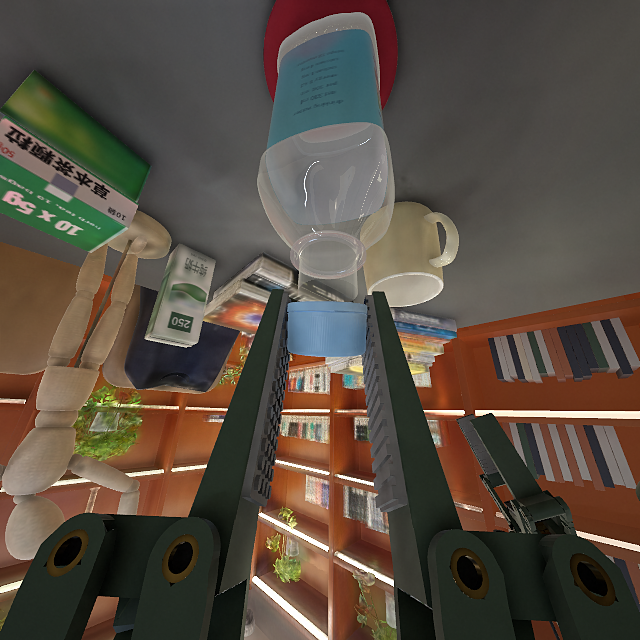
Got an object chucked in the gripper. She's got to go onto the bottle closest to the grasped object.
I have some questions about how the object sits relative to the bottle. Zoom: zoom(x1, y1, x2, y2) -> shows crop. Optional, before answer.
zoom(190, 180, 420, 410)
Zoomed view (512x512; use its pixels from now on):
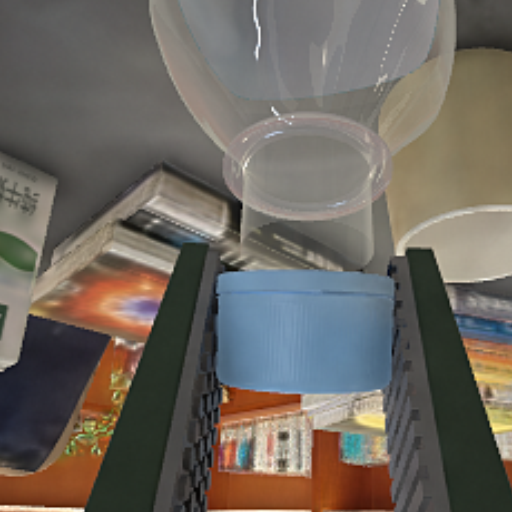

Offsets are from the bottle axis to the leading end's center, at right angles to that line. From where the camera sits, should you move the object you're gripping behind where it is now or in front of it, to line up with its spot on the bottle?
Behind

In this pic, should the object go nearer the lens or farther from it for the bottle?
Farther
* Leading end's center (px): (305, 278)
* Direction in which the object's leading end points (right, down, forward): [0.02, -1.00, 0.02]
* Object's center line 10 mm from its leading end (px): (304, 334)
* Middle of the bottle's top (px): (307, 177)
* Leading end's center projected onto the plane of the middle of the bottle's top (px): (307, 171)

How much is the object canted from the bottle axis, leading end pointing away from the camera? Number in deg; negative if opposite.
-20

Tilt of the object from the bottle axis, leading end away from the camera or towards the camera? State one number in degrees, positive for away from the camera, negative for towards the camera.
-20
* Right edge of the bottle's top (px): (392, 178)
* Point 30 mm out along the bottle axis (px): (305, 317)
